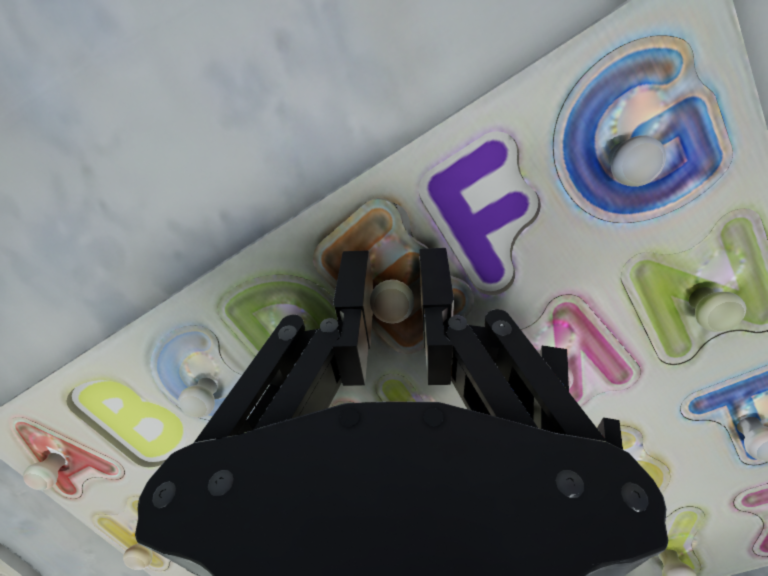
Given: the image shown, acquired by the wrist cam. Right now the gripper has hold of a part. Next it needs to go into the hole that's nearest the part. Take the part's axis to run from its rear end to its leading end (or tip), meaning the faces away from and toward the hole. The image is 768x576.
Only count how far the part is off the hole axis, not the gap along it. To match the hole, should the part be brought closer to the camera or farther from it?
Farther
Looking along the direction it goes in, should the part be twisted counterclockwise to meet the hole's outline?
No.
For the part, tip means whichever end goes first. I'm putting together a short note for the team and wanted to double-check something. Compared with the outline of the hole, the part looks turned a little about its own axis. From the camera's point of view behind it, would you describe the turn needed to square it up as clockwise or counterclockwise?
Clockwise
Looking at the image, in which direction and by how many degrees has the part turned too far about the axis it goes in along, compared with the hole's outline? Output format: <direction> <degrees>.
counterclockwise 8
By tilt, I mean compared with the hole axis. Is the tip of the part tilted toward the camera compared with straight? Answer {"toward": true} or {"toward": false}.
{"toward": false}
